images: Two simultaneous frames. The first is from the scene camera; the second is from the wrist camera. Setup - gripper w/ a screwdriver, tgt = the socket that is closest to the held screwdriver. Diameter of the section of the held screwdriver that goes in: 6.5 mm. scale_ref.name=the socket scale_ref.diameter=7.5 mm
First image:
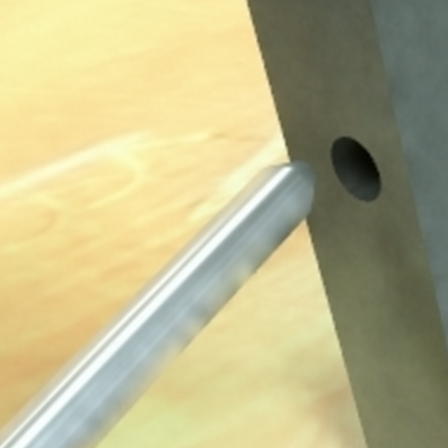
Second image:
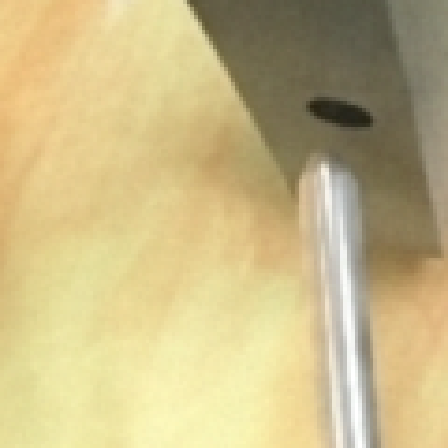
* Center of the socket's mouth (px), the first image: (355, 169)
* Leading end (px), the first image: (302, 173)
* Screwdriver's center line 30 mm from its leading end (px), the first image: (133, 347)
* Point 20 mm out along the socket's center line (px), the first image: (207, 256)
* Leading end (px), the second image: (324, 155)
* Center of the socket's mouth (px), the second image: (340, 113)
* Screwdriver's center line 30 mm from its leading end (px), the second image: (345, 405)
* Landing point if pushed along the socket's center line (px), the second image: (341, 103)
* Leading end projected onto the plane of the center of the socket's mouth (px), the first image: (353, 144)
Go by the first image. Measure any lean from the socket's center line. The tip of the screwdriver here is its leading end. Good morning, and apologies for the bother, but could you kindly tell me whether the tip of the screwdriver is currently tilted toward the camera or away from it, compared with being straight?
Away
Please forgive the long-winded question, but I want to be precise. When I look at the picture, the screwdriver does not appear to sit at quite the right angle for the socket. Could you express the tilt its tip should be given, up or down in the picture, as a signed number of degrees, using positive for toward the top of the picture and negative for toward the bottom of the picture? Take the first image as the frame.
-11.0°
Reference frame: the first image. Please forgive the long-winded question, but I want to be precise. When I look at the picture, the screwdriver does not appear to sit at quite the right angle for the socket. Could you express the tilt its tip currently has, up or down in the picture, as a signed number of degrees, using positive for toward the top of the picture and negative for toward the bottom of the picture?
+11.0°
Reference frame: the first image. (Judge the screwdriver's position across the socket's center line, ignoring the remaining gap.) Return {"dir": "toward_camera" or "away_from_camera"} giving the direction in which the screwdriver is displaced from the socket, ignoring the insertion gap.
{"dir": "toward_camera"}
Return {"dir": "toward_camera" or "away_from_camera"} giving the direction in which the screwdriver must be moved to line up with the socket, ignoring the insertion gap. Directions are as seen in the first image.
{"dir": "away_from_camera"}
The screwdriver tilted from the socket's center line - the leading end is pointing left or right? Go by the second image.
Left
